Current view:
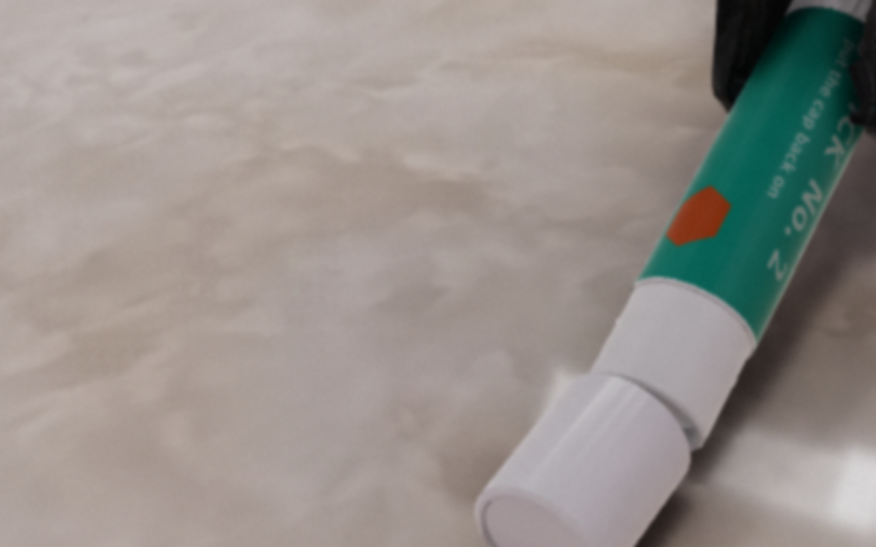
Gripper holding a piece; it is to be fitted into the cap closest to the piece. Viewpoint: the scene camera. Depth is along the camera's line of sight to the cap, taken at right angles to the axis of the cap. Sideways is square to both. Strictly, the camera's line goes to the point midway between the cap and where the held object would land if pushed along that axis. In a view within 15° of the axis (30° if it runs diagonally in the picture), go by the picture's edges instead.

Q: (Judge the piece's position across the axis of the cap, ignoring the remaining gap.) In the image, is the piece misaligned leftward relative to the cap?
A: No
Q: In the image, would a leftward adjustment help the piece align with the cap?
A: Yes
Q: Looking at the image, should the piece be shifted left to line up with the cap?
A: Yes
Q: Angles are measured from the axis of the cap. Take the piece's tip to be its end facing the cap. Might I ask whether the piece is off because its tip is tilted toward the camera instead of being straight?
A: No
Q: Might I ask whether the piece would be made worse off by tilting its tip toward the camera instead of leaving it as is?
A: No
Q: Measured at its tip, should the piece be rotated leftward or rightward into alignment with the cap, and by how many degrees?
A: Leftward, 8°
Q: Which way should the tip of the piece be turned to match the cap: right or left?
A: Left
